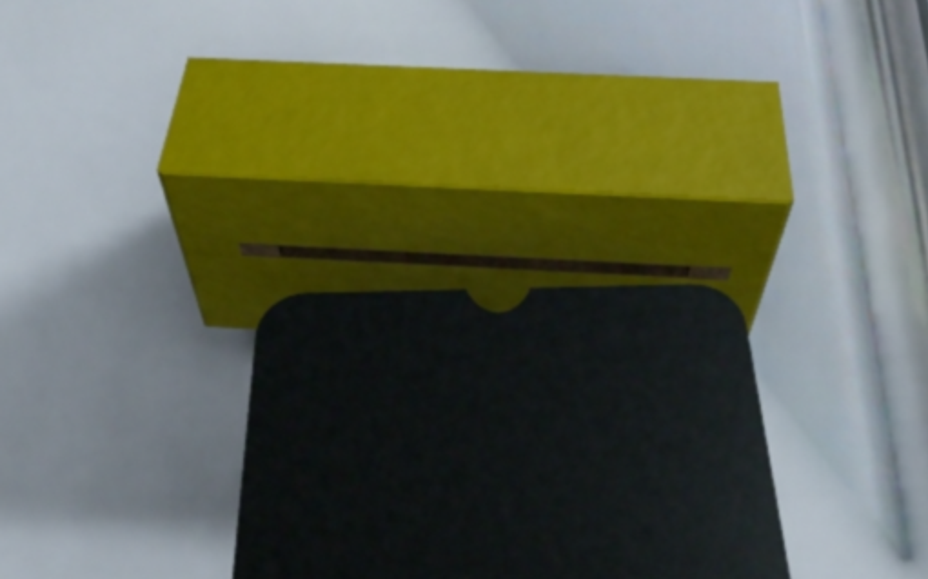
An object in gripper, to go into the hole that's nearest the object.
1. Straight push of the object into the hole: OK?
No. Swing the object's back end 4.5° left and 2.1° closer to the camera, pivoting on its leading end. Move the object 2.9 mm left and 28.2 mm farther from the camera. Then guide it straight in.
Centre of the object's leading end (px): [497, 291]
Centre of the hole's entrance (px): [482, 261]
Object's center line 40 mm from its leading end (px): [507, 549]
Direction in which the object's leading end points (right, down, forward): [-0.01, -0.80, 0.60]
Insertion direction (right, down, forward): [0.07, -0.77, 0.63]
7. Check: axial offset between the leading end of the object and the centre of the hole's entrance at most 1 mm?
No
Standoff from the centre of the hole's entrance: 24.8 mm
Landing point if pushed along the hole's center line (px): [504, 165]
